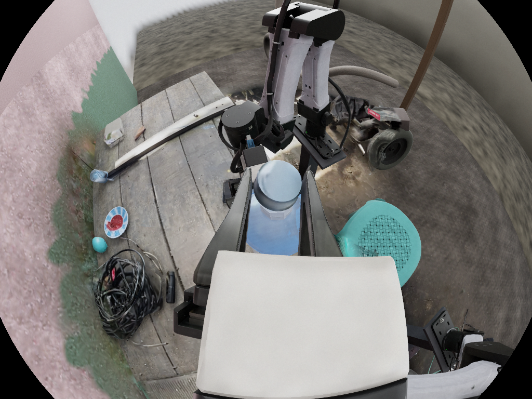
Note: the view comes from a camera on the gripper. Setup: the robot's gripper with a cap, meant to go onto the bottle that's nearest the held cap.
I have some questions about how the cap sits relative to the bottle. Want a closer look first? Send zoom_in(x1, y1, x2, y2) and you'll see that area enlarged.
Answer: zoom_in(240, 140, 340, 240)
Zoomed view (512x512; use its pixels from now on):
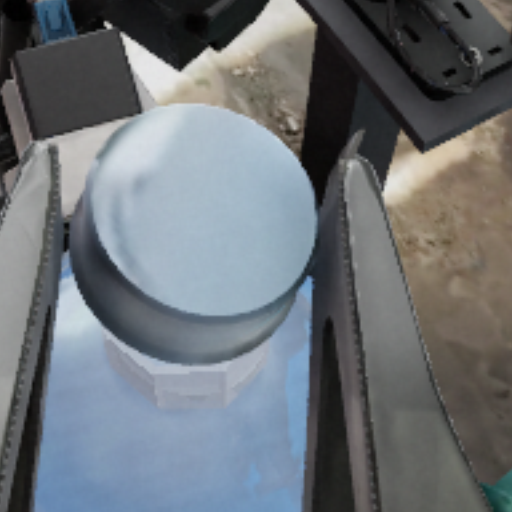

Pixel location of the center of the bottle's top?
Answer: (185, 293)

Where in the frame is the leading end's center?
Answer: (185, 253)

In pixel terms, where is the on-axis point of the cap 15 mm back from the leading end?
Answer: (206, 218)

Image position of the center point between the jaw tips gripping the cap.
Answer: (197, 166)

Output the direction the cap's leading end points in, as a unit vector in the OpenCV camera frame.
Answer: [-0.14, 0.26, 0.96]

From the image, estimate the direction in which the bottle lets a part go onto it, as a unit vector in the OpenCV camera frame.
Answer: [0.07, 0.41, 0.91]

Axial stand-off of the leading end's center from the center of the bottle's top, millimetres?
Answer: 13 mm

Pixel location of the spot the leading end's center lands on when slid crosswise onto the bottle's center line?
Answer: (182, 253)

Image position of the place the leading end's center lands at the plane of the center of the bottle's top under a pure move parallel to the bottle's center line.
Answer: (187, 292)

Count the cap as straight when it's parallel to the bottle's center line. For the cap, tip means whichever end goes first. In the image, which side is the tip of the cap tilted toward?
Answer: Left

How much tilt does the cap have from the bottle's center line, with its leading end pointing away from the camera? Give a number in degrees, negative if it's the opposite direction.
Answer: 10

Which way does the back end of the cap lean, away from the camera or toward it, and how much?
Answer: Toward the camera, 10 degrees.

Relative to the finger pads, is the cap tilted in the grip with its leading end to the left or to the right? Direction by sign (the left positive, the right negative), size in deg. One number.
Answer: 7
